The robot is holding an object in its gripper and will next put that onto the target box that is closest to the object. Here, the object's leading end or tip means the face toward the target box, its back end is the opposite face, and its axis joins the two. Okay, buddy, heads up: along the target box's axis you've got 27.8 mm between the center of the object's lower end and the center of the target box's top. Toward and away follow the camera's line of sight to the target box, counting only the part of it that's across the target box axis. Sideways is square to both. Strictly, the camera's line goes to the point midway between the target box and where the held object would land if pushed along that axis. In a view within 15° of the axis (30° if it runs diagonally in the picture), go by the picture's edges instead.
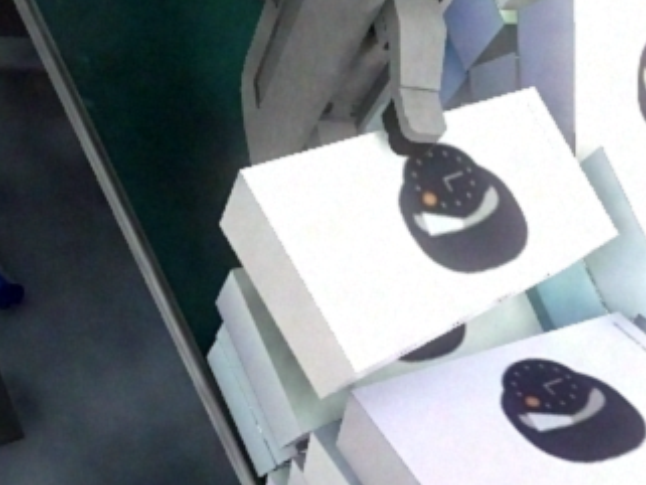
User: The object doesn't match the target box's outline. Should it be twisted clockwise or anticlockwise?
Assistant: clockwise
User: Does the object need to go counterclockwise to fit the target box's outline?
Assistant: No
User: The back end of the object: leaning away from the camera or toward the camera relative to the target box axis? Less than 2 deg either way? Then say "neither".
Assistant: neither
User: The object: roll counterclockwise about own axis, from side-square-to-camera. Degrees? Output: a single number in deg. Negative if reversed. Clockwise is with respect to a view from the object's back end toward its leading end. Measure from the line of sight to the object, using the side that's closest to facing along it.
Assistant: -16
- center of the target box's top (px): [408, 307]
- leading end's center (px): [416, 250]
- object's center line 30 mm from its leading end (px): [454, 212]
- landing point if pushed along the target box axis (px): [386, 278]
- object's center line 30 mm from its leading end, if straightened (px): [454, 212]
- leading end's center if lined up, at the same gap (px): [439, 282]
